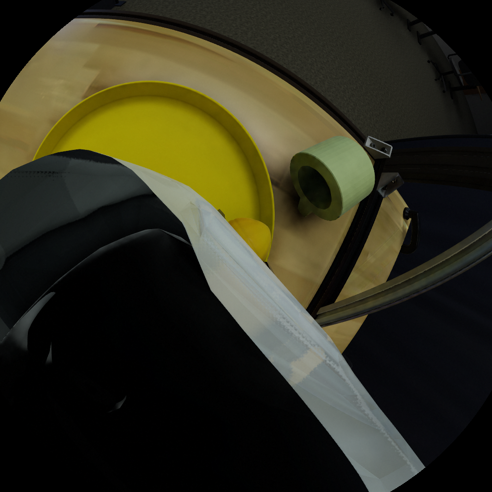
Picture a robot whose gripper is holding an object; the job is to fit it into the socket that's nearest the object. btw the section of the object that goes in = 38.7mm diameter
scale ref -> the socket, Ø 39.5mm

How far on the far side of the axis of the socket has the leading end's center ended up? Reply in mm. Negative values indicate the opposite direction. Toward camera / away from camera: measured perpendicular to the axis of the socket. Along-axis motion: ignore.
-3.6
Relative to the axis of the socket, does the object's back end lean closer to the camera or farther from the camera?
Farther
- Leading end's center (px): [268, 228]
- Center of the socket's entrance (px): [313, 188]
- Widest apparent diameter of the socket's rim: 49 px
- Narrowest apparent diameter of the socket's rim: 25 px
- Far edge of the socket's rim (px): [304, 194]
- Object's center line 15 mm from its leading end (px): [250, 239]
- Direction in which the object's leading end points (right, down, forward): [0.85, -0.53, 0.03]
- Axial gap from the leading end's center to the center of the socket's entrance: 51.4 mm
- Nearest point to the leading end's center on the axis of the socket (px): [261, 220]
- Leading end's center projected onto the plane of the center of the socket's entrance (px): [320, 194]
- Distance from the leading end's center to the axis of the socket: 8.4 mm
